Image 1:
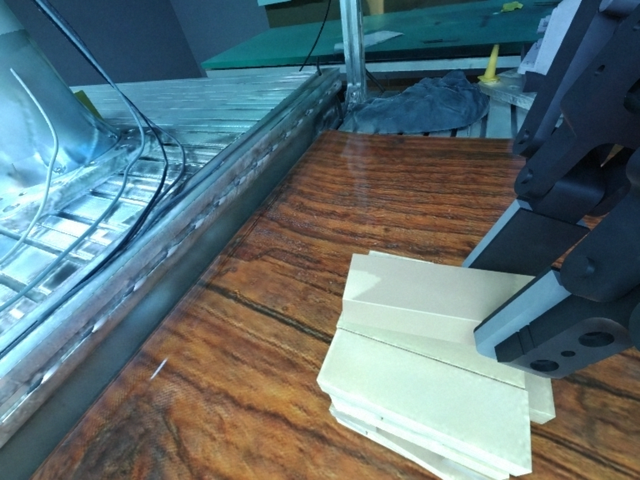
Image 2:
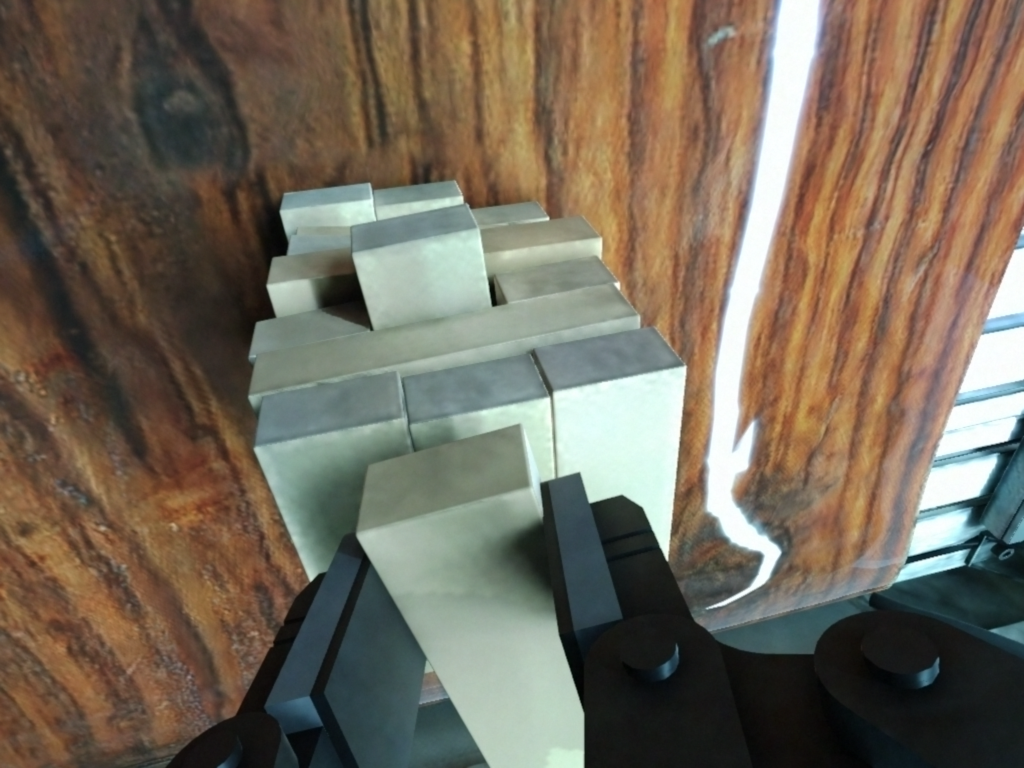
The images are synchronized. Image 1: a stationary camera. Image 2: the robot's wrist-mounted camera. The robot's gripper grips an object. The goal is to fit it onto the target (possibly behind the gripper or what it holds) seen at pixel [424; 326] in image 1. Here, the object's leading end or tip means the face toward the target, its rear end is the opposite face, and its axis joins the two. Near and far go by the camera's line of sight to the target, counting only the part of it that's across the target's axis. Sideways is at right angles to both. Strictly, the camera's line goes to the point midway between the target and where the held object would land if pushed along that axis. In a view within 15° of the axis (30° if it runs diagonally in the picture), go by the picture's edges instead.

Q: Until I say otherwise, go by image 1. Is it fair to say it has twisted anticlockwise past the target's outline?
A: Yes
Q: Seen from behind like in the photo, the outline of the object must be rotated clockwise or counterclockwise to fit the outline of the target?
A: clockwise
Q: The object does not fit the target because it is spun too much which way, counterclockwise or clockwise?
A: counterclockwise
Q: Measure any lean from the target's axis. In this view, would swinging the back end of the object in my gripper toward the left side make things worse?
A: No
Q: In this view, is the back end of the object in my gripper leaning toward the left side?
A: No
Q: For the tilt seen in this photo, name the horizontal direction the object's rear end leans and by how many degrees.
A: Right, 3°
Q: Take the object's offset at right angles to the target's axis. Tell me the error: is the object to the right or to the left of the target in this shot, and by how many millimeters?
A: To the right, 5 millimeters
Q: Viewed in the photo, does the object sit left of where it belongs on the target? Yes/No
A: No
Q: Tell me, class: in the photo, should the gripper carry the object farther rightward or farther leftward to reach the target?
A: It should carry it farther leftward.
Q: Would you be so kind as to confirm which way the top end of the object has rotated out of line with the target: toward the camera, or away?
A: Away
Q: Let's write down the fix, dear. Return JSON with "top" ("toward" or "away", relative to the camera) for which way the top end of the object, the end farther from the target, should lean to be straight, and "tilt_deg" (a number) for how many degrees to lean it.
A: {"top": "toward", "tilt_deg": 7}
